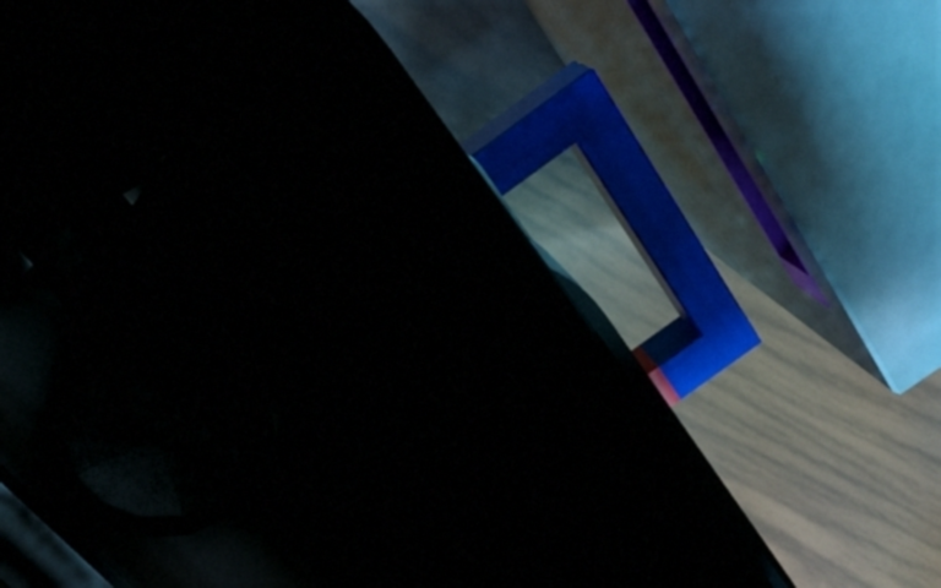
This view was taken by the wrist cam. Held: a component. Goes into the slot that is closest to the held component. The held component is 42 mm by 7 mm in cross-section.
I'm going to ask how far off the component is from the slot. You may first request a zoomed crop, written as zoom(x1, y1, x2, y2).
zoom(380, 0, 930, 550)
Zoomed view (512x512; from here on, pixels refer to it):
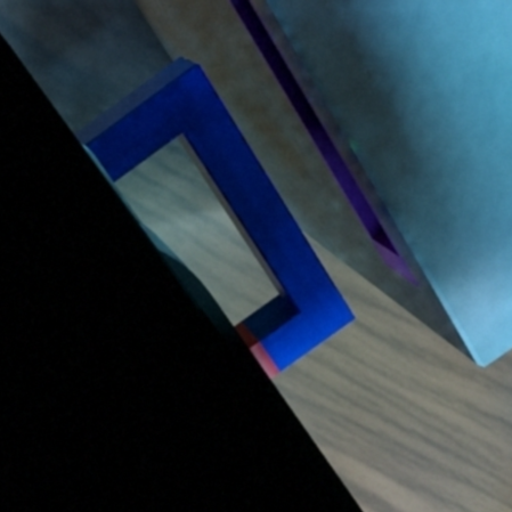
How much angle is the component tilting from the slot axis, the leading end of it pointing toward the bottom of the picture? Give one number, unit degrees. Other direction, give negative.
0
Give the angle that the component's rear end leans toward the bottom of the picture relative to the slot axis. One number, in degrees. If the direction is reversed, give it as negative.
0
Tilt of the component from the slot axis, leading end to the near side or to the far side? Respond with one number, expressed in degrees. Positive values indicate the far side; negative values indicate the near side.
1
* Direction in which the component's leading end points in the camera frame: [0.81, -0.59, -0.05]
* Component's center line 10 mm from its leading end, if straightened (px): (209, 237)
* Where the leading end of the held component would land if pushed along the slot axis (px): (327, 153)
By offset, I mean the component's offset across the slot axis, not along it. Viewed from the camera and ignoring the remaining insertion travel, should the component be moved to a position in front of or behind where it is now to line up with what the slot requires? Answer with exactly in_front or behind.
in_front
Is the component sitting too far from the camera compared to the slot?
Yes
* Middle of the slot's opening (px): (309, 119)
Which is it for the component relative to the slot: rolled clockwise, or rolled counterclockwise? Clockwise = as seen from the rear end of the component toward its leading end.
Clockwise
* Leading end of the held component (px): (272, 192)
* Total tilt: 1°
